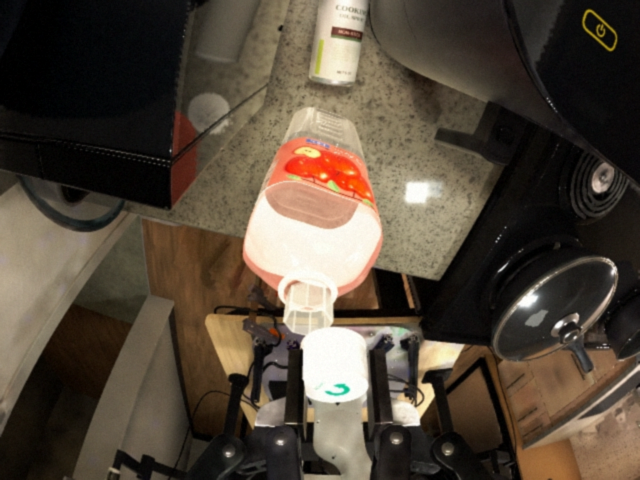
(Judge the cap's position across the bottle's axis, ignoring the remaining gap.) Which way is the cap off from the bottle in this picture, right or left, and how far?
Right, 12.4 mm
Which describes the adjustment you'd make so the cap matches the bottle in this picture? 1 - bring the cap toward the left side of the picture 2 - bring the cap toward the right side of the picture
1
